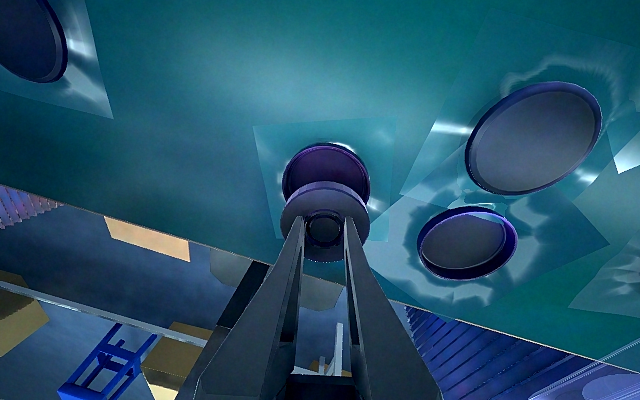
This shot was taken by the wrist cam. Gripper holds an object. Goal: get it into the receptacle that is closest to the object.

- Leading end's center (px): [325, 218]
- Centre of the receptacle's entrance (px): [324, 190]
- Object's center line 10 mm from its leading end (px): [324, 227]
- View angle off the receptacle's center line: 25°
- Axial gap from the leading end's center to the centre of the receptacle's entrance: 15.1 mm
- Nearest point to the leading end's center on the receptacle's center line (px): [322, 200]
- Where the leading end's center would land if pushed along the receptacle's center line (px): [327, 207]
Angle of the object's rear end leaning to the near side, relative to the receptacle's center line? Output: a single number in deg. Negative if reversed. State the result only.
+1
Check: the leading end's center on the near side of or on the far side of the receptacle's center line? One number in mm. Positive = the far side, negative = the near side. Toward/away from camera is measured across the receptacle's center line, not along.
+13.2
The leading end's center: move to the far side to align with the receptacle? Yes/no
No
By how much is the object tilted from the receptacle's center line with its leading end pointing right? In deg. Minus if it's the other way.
-5
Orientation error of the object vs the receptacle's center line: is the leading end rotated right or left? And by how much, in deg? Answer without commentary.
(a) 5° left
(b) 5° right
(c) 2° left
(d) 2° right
a
